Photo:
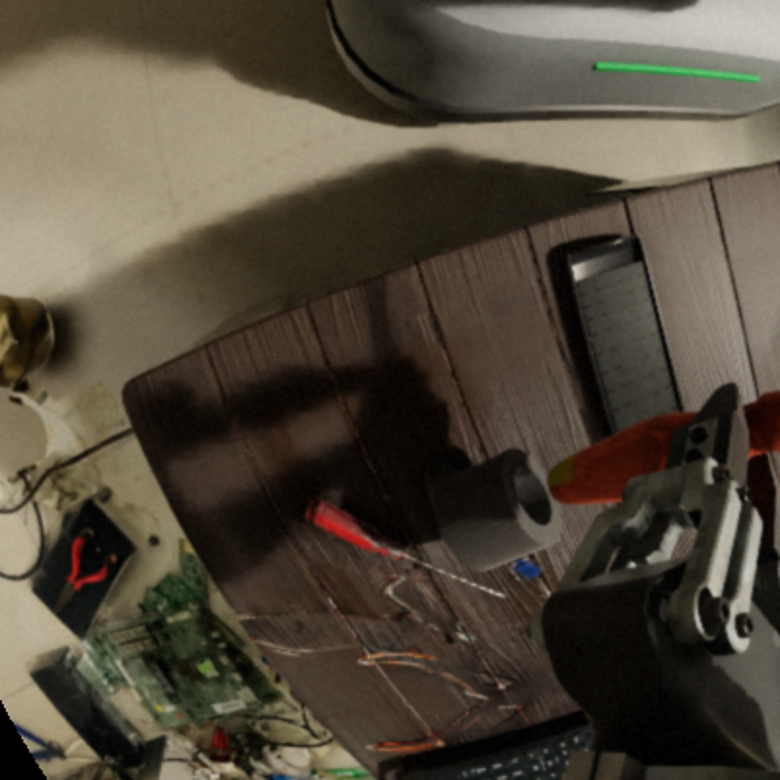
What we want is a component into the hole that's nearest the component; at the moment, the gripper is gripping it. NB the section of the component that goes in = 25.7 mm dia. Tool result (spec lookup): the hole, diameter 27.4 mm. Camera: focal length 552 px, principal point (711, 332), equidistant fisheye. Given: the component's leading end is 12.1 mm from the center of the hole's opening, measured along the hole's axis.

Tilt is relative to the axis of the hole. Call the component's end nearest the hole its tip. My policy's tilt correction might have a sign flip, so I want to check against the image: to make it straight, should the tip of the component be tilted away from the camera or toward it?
The tip should be tilted toward the camera.
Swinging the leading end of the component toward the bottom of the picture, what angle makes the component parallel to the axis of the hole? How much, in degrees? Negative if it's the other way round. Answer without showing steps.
7
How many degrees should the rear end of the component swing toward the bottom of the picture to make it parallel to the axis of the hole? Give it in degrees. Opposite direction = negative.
-7
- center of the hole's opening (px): (533, 495)
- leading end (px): (554, 486)
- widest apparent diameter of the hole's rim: 64 px
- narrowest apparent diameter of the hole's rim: 28 px
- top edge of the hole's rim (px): (520, 466)
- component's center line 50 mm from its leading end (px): (656, 457)
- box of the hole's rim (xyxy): [514, 466, 551, 525]
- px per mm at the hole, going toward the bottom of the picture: 2.3
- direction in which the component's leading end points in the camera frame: [-0.90, 0.34, 0.27]
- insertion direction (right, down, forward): [-0.90, 0.44, 0.06]
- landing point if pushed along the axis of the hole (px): (531, 496)
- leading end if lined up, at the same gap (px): (556, 485)
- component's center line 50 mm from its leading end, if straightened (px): (658, 438)
